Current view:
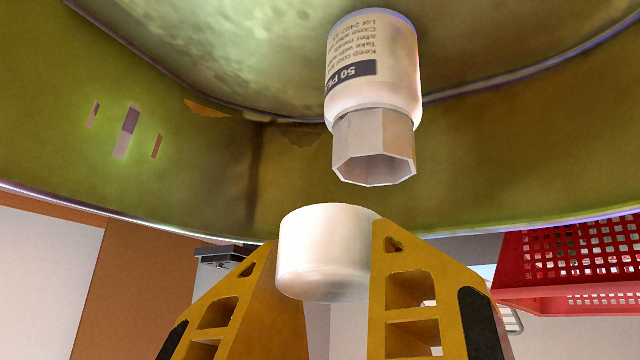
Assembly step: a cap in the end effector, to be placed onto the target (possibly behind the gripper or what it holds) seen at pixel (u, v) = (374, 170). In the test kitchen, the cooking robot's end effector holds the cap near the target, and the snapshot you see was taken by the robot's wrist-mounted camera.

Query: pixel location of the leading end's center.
(333, 228)
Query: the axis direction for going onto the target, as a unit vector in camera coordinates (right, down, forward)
[0.04, -0.92, 0.39]
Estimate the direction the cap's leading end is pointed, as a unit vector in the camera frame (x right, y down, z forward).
[0.02, -0.83, 0.55]
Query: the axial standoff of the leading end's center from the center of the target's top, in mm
21 mm
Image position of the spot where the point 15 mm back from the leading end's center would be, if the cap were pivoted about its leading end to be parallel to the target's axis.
(332, 275)
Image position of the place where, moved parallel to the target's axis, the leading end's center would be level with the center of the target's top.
(335, 169)
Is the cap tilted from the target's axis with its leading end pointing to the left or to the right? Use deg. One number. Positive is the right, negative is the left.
-2
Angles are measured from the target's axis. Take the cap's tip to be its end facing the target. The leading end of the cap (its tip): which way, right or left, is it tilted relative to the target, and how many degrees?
Left, 2°
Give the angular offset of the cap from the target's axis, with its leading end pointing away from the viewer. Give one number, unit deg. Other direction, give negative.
10
